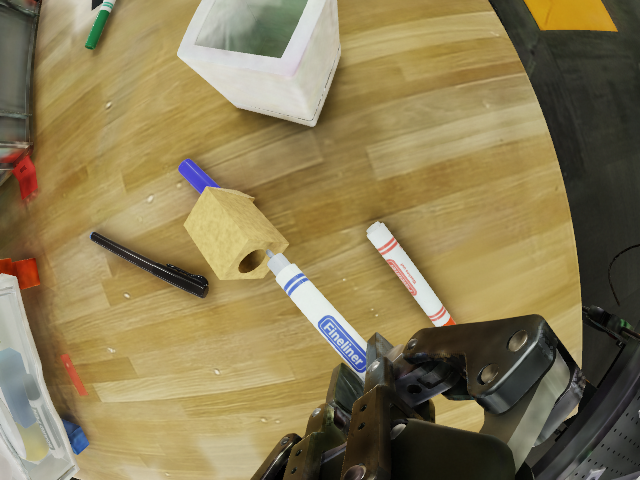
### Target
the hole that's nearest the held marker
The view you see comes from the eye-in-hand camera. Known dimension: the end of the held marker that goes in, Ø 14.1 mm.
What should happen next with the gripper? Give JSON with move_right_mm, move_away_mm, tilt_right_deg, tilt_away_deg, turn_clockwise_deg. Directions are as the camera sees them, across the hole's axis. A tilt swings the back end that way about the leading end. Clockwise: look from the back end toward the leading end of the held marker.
{"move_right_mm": -10.7, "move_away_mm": 1.0, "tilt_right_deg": 0, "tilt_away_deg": -4, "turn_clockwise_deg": 0}
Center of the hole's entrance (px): [252, 261]
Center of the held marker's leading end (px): [266, 250]
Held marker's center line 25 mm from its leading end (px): [293, 281]
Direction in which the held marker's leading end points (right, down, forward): [-0.65, -0.68, 0.33]
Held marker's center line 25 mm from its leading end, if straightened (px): [293, 280]
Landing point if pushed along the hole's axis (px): [265, 249]
